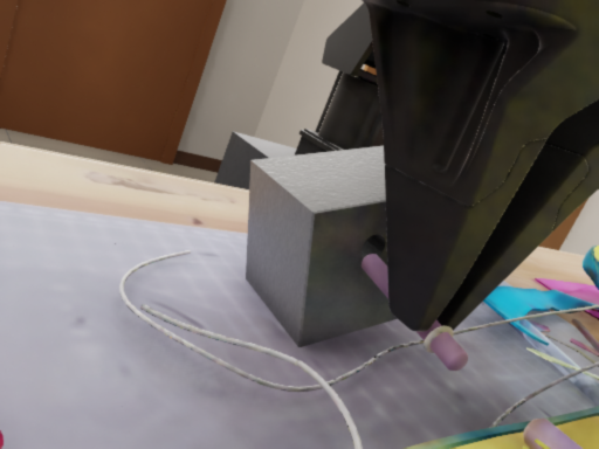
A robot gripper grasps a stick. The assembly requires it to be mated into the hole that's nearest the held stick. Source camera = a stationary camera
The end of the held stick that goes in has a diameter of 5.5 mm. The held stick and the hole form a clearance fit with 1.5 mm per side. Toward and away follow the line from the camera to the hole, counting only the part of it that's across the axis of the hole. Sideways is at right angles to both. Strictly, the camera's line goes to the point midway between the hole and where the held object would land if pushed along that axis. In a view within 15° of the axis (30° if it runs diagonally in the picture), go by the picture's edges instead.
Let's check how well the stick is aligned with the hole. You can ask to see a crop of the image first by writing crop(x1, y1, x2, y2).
crop(320, 190, 440, 310)
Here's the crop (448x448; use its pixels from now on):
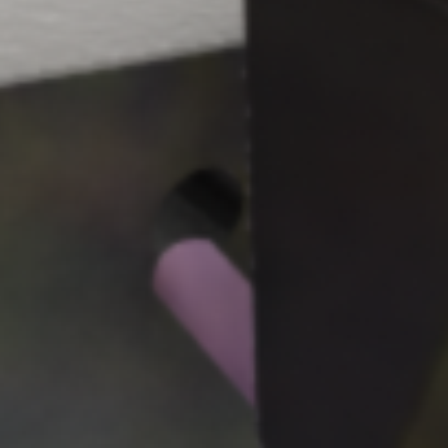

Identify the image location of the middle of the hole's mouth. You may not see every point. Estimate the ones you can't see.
(198, 216)

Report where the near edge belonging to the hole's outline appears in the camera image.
(168, 191)

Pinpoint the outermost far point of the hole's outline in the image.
(226, 240)

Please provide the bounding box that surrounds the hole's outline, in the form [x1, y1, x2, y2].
[151, 168, 244, 264]

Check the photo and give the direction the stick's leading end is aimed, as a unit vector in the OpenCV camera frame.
[-0.42, -0.53, 0.74]

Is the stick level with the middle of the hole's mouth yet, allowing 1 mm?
no

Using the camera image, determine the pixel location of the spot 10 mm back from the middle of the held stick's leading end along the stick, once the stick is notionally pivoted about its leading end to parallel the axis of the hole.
(261, 331)

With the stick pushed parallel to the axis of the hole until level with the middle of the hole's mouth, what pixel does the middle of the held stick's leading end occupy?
(146, 235)

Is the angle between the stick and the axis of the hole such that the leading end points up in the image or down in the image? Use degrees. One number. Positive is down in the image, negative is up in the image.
-7

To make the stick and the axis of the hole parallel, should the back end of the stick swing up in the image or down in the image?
up

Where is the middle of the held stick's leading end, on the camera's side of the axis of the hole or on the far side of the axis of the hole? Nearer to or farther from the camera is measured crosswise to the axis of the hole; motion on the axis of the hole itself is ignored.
camera's side
